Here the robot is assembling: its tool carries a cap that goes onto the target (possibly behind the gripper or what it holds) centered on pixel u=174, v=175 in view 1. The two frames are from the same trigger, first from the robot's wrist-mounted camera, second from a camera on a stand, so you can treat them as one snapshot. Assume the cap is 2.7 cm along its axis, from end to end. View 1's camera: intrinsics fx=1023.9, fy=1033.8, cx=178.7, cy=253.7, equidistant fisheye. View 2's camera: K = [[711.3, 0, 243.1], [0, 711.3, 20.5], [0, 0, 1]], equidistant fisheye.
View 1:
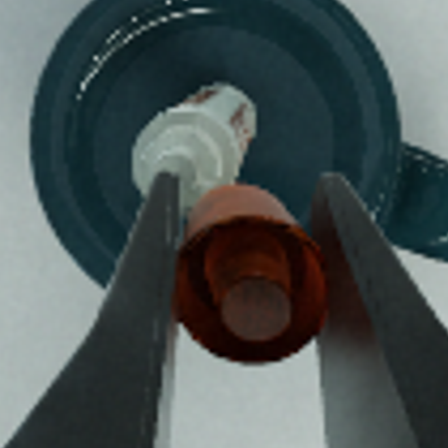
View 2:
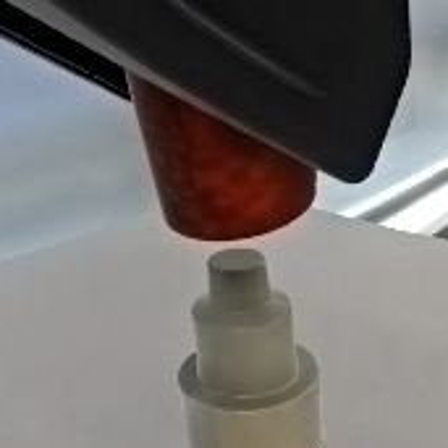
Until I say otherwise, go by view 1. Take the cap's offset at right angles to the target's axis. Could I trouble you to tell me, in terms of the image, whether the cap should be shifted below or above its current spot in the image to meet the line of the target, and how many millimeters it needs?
Above, 7 mm
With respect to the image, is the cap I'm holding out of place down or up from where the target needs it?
down
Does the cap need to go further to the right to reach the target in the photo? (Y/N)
N
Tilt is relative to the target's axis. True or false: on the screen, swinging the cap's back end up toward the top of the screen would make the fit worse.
False
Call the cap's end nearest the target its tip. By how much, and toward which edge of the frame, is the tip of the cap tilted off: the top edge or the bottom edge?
8.6° toward the top edge
